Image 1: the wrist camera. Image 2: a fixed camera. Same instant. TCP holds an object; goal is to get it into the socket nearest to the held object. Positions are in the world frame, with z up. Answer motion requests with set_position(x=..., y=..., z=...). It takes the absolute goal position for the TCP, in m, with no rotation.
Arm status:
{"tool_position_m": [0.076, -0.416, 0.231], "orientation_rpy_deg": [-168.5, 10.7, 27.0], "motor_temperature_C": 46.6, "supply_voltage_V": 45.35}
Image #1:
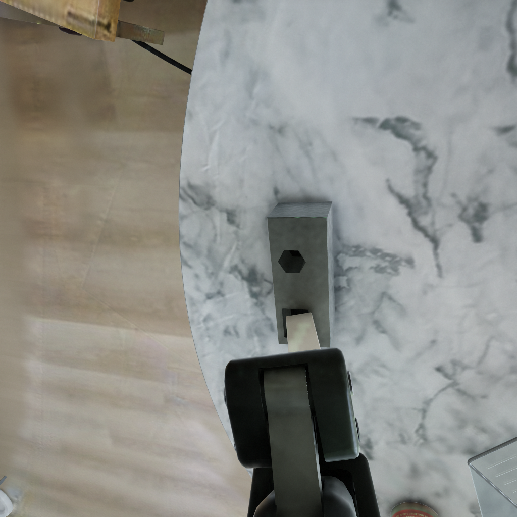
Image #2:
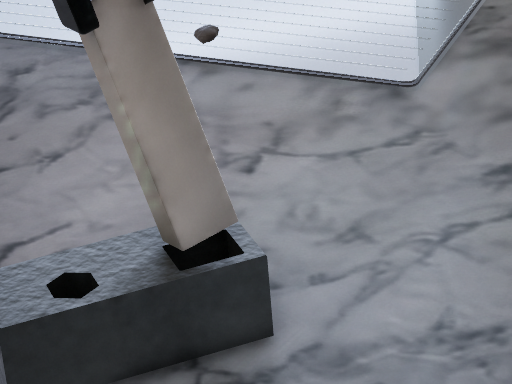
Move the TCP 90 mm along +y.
set_position(x=0.076, y=-0.326, z=0.231)
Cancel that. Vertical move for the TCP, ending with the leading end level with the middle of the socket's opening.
set_position(x=0.076, y=-0.416, z=0.226)
